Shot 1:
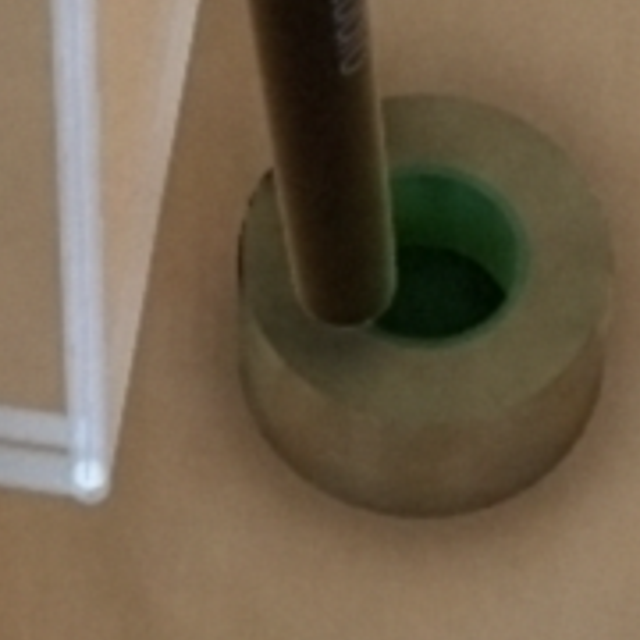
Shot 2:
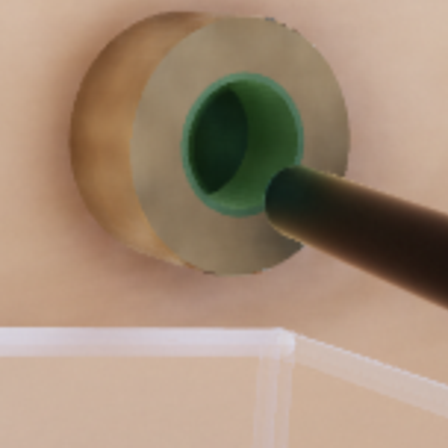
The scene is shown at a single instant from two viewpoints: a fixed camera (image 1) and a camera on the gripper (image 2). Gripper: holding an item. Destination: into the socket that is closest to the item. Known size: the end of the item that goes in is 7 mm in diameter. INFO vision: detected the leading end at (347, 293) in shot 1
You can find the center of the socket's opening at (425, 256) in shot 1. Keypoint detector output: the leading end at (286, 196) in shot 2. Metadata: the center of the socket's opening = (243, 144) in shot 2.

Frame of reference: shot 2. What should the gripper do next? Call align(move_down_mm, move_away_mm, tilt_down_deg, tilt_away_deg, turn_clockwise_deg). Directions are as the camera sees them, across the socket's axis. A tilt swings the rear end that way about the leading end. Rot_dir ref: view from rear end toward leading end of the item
align(-4.1, -4.9, -5, 0, 0)
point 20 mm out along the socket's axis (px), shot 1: (433, 116)
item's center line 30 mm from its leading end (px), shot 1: (315, 71)
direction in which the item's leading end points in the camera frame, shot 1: [0.07, 0.49, 0.87]
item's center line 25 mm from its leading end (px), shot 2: (421, 252)
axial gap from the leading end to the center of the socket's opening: 1.7 mm
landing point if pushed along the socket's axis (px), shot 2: (278, 194)
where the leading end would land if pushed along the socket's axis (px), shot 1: (346, 305)

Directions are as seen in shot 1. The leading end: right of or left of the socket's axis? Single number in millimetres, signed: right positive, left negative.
-5.1

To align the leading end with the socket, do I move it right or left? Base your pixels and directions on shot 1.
right

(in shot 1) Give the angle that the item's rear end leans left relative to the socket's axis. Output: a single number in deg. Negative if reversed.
5

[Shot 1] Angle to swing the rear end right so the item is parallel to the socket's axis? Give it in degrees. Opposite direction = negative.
5
